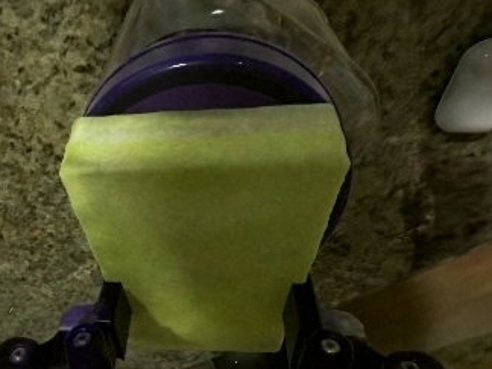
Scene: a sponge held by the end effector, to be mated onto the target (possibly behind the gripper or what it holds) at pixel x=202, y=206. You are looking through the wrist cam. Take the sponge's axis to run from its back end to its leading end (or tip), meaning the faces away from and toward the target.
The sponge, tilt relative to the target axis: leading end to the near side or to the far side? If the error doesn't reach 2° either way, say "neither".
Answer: Near side
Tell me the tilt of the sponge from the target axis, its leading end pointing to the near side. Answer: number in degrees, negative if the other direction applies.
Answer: 11
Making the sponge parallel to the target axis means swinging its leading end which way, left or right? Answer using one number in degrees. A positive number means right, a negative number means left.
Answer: 1
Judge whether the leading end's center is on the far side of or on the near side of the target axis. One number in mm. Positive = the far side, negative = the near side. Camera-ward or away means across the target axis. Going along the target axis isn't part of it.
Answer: 1.4
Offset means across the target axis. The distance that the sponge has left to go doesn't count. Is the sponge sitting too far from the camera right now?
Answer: Yes
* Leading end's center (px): x=202, y=241
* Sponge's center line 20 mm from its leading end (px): x=202, y=287
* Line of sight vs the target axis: 37°
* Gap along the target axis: 19.9 mm
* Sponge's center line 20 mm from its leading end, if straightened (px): x=201, y=280
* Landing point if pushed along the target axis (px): x=204, y=209
